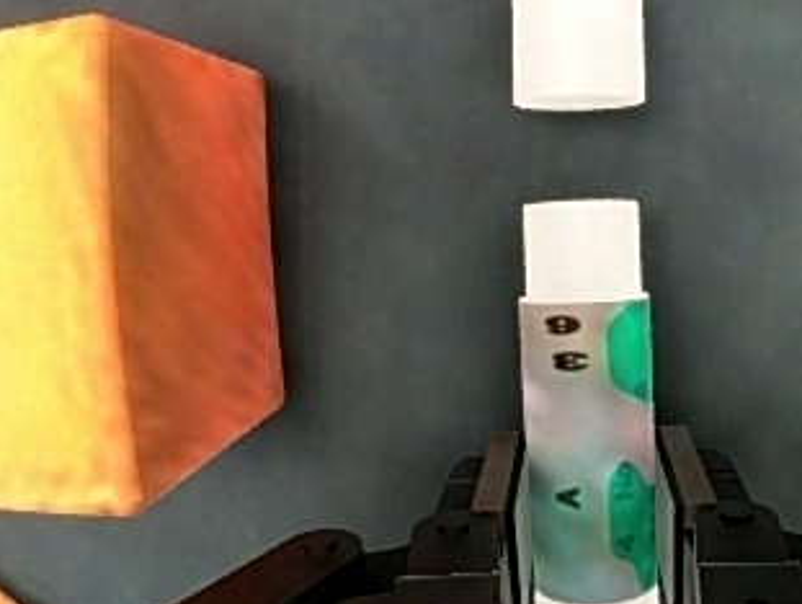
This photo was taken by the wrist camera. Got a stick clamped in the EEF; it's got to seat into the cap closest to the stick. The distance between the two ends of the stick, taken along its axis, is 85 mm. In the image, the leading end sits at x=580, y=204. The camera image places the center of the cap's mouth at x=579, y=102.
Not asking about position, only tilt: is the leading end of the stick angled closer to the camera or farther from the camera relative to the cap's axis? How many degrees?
Farther, 4 deg
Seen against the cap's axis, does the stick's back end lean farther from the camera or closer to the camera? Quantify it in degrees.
Closer, 4 deg
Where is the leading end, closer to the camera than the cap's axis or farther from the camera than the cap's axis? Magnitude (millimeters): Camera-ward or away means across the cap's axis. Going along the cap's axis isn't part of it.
Can't tell exactly from this view: probably between 12.0 mm closer and 5.0 mm farther. I'd look again from closer, or from another side.
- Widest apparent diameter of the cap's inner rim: 113 px
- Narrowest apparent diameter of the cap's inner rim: 13 px
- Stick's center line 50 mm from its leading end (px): x=591, y=480
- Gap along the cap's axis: 18.3 mm
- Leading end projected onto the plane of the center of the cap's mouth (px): x=578, y=101
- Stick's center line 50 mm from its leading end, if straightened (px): x=588, y=475
